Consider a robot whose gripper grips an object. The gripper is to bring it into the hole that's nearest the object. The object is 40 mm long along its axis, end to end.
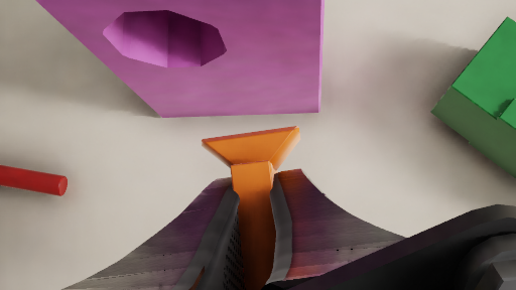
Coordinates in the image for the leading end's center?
(252, 135)

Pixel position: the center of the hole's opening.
(167, 42)

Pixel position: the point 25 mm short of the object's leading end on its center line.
(268, 262)

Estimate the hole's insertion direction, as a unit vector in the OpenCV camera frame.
[-0.01, -0.98, 0.19]

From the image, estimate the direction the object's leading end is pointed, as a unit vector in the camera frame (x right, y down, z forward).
[-0.13, -0.99, 0.11]

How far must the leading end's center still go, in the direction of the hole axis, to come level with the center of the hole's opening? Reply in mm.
19.8 mm

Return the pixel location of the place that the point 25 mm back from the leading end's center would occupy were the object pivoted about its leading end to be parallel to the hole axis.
(253, 264)

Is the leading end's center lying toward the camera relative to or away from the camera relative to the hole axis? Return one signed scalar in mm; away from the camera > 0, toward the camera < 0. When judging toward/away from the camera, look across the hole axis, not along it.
-2.0

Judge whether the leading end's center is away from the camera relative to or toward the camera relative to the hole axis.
Toward

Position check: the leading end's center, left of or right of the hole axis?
Right

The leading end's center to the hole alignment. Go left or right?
Left

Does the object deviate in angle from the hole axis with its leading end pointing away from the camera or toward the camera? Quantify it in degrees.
Toward, 4°

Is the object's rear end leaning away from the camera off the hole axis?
Yes

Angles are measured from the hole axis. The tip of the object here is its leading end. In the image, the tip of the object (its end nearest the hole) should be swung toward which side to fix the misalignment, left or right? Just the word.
right

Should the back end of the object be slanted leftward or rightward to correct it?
It should be slanted leftward.
